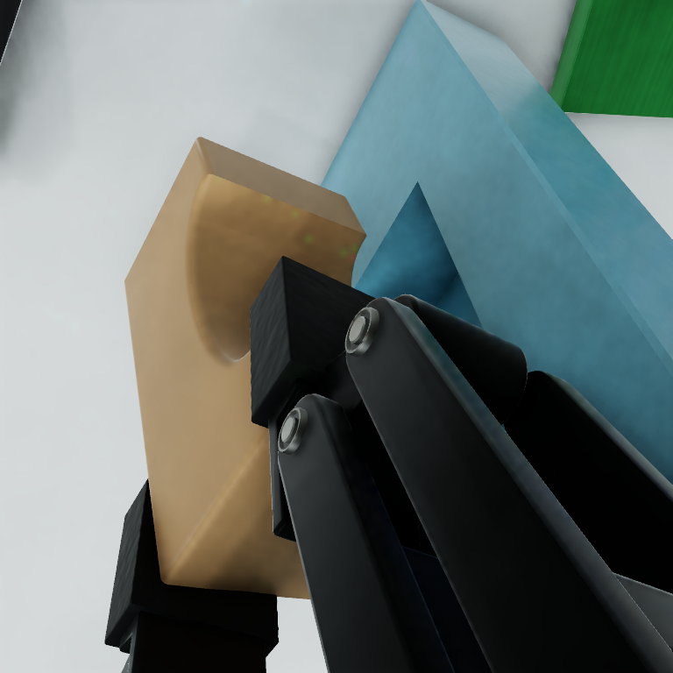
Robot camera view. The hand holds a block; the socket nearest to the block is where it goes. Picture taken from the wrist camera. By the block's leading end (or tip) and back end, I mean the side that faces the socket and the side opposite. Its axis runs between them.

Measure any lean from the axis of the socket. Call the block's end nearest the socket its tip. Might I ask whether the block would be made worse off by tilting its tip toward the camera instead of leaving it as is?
No

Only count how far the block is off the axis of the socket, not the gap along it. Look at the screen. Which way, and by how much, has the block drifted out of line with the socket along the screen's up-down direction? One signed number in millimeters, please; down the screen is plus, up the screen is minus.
+4.5 mm

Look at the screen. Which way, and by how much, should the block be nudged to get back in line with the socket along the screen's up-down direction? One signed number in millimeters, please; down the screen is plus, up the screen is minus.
-4.5 mm

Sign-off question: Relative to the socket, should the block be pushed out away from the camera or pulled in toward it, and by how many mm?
In toward the camera, 3.6 mm

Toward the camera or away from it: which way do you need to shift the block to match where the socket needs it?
Toward

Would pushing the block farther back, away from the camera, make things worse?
Yes

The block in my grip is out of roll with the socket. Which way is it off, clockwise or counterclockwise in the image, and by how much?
Counterclockwise, by 2.5°.

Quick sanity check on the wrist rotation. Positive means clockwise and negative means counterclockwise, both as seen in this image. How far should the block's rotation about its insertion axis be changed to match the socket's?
2.5°

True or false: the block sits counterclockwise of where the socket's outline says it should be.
True.
